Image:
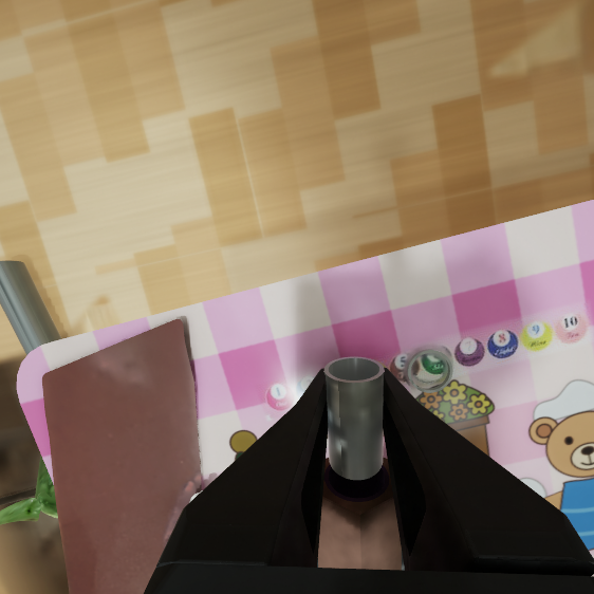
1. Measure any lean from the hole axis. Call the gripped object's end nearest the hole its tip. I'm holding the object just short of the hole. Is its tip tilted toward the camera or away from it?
Away from the camera.

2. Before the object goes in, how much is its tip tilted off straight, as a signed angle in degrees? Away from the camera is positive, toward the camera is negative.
+8°

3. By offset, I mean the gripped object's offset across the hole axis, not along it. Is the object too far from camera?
Yes
